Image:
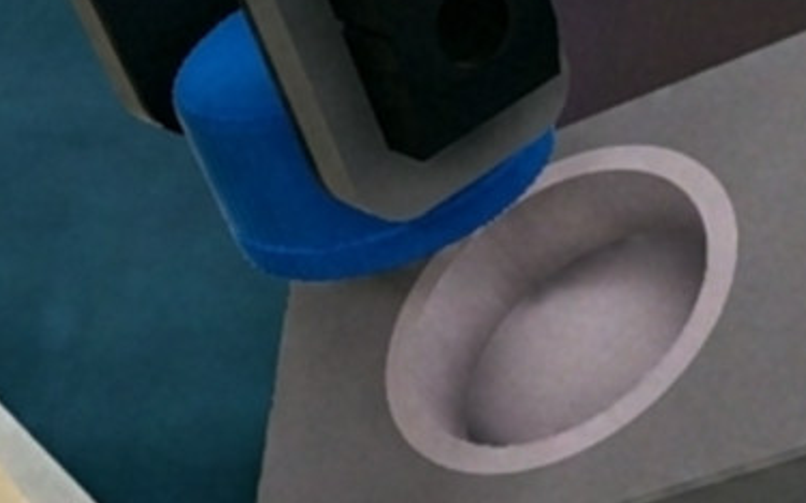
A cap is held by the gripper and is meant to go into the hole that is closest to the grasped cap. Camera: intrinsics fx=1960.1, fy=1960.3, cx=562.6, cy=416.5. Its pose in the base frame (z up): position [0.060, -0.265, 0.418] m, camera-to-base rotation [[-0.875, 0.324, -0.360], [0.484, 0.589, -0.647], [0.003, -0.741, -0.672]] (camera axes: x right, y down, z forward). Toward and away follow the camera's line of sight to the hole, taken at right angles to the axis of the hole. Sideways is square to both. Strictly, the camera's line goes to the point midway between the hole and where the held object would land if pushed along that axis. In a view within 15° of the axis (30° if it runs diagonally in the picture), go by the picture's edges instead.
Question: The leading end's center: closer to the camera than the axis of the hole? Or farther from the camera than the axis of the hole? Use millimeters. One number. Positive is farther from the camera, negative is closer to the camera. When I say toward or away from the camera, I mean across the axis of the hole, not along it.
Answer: 9.7
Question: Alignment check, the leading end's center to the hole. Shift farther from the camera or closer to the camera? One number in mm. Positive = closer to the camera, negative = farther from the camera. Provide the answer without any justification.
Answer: 9.7
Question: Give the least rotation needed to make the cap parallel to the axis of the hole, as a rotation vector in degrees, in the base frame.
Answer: [-5, 16, 5]
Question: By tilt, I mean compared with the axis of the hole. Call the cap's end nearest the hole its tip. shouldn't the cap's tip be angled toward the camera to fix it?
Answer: no
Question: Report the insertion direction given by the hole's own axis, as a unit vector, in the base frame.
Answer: [-0.50, 0.13, -0.86]
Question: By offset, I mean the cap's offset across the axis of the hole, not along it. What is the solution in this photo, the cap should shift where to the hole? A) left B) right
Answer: B
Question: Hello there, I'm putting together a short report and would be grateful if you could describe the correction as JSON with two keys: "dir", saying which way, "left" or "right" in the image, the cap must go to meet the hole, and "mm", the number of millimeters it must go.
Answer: {"dir": "right", "mm": 3.9}
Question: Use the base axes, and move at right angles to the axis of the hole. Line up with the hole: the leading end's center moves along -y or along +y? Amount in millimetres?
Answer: +y, 9.6 mm
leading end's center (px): (396, 183)
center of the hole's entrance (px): (554, 302)
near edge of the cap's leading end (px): (455, 244)
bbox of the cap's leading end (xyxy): [239, 93, 556, 282]
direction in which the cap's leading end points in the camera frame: [0.31, 0.77, 0.56]
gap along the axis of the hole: 15.0 mm
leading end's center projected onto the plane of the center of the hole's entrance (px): (481, 280)
